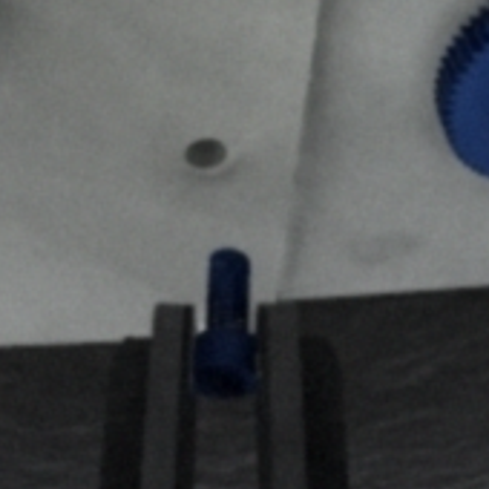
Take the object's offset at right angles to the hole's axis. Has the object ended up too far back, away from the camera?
No
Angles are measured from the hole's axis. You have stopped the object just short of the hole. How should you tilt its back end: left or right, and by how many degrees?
Right, 7.2°
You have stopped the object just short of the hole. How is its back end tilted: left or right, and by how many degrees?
Left, 7.2°
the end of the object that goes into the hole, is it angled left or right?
right
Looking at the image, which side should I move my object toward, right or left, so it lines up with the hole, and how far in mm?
Left, 2.3 mm
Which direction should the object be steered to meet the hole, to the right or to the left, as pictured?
It should be steered to the left.
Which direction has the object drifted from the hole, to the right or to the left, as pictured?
It has drifted to the right.
